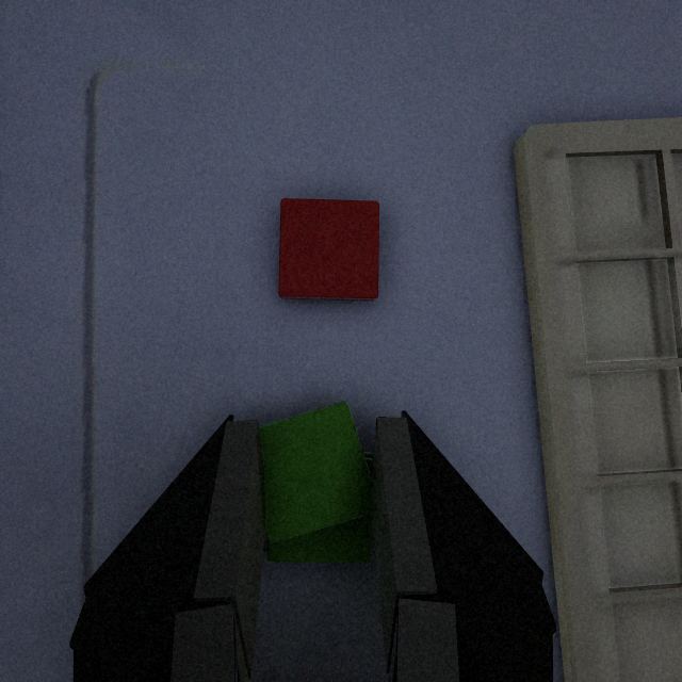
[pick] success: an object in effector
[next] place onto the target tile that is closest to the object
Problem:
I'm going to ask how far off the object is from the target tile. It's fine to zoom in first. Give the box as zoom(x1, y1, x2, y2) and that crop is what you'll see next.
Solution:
zoom(150, 220, 540, 610)
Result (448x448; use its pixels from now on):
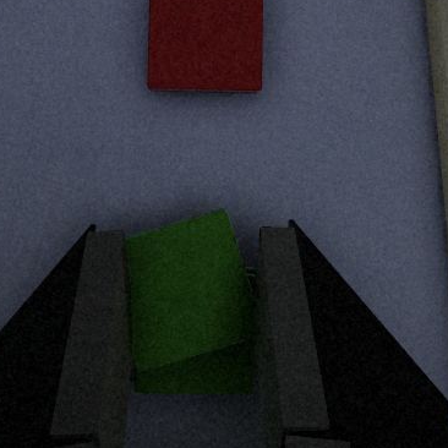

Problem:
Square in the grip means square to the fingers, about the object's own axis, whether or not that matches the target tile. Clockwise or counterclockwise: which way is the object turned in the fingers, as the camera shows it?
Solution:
counterclockwise

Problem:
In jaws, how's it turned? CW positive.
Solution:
-16°

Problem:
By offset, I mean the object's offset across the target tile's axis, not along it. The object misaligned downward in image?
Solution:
No

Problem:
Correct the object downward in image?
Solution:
Yes

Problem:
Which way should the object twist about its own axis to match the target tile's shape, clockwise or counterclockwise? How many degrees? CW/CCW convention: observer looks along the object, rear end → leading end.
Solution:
Clockwise, 19 degrees

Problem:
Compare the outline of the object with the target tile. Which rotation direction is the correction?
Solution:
Clockwise

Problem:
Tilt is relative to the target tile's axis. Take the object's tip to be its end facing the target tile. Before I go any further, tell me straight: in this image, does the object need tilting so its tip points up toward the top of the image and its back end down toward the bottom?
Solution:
No

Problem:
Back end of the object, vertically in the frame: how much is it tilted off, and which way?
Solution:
13°, down
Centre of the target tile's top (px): x=195, y=333
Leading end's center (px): x=181, y=287
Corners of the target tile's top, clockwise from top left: x=138, y=271, x=256, y=274, x=253, y=396, x=133, y=393
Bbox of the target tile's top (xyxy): [133, 271, 256, 396]
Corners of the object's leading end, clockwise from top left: x=96, y=245, x=225, y=206, x=263, y=328, x=138, y=365
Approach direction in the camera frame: [-0.05, 0.07, 1.00]

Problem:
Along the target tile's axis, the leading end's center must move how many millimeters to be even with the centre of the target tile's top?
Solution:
Can't tell exactly when looking along the axis: probably 11 to 27 mm. A side view would help.
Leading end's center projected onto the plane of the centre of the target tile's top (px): x=182, y=275
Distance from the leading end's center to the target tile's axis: 12.9 mm
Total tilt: 13 degrees
